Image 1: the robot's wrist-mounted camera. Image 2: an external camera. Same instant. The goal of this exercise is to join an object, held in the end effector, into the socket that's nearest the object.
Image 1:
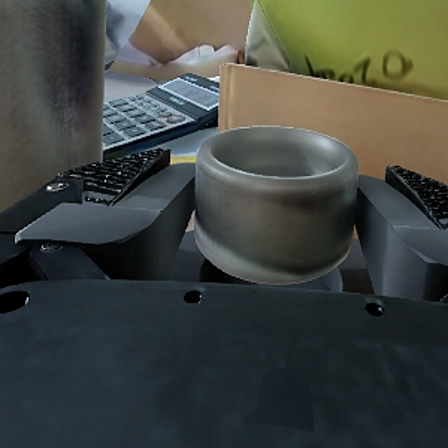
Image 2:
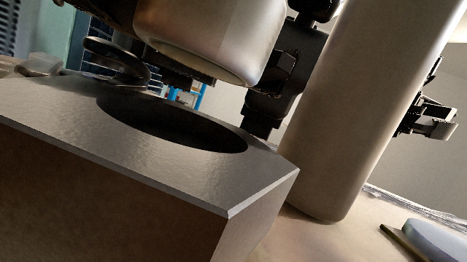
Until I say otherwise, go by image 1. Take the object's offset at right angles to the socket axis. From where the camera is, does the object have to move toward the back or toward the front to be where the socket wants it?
back
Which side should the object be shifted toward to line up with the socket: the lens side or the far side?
the far side
